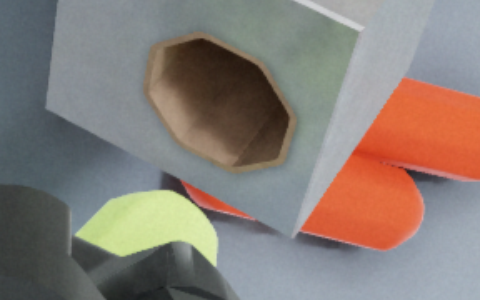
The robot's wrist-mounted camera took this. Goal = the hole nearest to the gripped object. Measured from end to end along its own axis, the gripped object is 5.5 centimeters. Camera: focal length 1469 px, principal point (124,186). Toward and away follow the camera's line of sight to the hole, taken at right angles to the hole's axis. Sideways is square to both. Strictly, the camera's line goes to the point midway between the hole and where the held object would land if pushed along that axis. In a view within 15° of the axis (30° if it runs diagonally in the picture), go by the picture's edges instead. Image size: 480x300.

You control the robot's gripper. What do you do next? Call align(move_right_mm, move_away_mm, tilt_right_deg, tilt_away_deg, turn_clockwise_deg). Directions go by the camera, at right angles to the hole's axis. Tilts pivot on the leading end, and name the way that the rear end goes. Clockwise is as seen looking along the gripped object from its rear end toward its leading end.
align(-6.4, -7.8, 6, -13, 0)

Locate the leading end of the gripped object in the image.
(187,219)

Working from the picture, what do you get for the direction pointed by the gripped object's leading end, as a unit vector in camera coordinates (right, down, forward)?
[0.65, -0.65, 0.40]

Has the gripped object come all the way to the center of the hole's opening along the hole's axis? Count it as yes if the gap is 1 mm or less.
no

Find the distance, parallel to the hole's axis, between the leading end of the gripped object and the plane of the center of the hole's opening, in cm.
1.31 cm

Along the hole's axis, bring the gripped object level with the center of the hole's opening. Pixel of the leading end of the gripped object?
(231,161)
